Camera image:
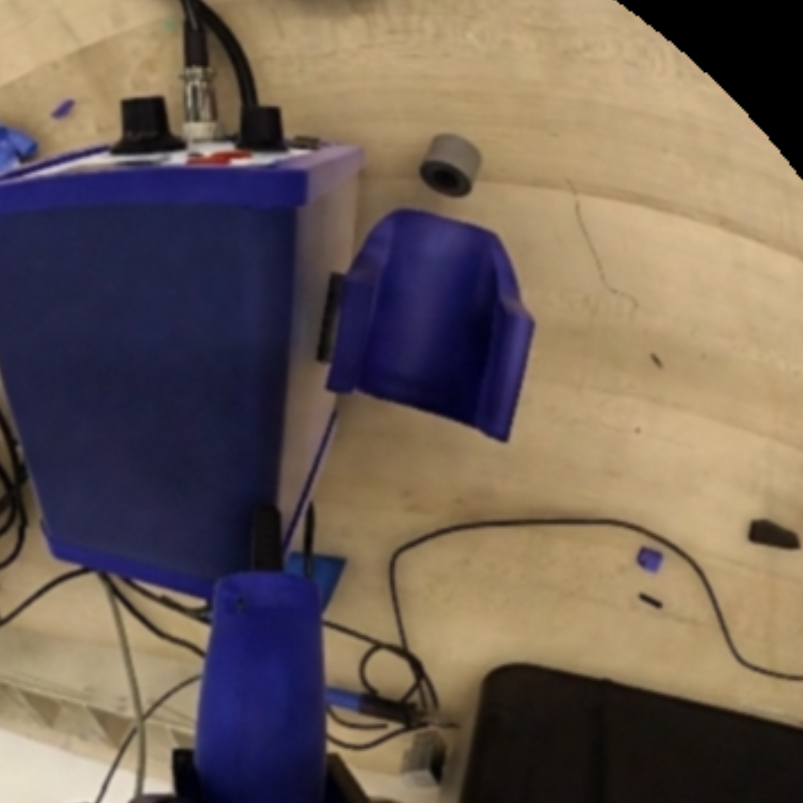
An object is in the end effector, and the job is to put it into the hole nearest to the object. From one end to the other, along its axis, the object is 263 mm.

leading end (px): (267, 506)
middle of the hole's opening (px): (445, 179)
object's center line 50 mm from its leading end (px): (263, 675)
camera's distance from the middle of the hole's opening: 21.4 cm
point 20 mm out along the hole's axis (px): (429, 217)
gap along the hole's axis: 133.1 mm
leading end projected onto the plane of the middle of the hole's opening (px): (420, 178)
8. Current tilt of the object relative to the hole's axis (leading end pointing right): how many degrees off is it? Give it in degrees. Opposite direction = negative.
-24
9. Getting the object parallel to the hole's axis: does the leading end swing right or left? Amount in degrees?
right, 24 degrees
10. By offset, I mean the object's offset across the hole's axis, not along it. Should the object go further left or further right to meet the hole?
right
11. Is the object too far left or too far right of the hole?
left
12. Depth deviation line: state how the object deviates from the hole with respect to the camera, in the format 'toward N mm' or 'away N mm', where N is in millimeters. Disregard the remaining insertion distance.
away 5.6 mm
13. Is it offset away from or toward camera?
Away
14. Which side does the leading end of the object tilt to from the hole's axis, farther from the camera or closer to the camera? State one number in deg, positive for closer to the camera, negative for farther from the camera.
-20
